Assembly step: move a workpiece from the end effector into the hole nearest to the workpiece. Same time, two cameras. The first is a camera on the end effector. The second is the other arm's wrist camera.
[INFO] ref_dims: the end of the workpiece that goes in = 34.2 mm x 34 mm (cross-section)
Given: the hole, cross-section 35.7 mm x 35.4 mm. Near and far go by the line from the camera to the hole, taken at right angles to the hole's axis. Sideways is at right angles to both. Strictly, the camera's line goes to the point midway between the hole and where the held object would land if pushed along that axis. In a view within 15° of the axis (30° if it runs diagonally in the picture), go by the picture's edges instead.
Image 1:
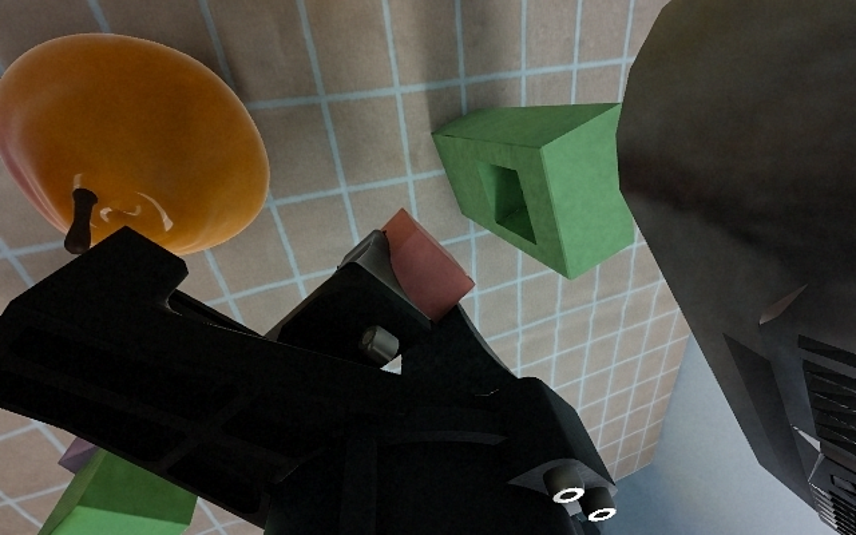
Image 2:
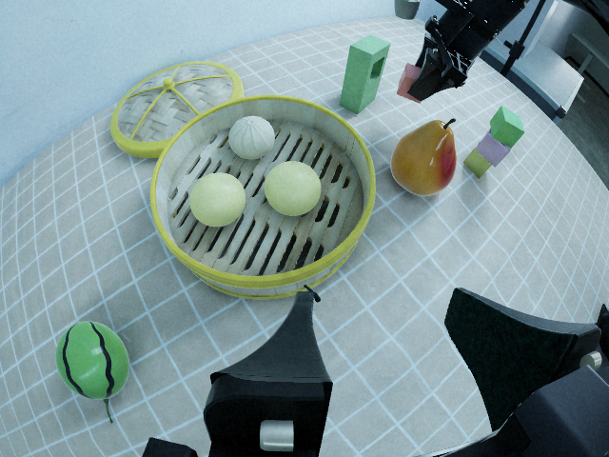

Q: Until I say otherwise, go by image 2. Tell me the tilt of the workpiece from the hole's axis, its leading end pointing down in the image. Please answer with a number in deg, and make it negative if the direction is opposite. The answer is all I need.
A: 6.2

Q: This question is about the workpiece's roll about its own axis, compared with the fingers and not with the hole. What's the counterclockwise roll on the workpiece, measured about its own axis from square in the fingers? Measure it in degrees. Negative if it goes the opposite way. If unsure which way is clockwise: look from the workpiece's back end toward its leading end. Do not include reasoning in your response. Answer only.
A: 2.5

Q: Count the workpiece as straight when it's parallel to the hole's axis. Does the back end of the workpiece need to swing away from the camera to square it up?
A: No

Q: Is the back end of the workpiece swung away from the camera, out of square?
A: Yes

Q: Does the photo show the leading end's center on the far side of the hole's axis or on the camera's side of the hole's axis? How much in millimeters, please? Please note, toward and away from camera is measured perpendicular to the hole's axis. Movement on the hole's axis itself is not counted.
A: 6.6 mm to the camera's side

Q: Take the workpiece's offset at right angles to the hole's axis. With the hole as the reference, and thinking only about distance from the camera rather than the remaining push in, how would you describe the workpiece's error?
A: Closer to the camera than the target

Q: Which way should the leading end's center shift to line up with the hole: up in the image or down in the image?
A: Down

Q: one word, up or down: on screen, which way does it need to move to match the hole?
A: down

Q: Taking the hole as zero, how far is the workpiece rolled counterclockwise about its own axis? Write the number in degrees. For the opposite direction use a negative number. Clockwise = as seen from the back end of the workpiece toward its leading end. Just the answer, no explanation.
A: 4.3

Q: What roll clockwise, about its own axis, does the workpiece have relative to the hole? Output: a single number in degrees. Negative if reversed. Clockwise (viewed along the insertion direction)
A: -4.3
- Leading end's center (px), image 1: (437, 243)
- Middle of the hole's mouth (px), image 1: (504, 200)
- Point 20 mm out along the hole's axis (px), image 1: (467, 222)
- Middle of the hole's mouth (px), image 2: (376, 70)
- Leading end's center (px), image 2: (401, 78)
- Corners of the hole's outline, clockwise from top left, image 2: (373, 63), (385, 56), (379, 76), (368, 85)
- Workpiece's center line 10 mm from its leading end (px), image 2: (408, 81)
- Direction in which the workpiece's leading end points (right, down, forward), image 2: [-0.94, -0.34, 0.04]
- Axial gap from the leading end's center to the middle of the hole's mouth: 37.7 mm
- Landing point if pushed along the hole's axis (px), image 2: (377, 65)
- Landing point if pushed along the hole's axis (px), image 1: (513, 200)

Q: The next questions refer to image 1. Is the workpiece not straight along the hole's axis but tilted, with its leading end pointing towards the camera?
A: Yes
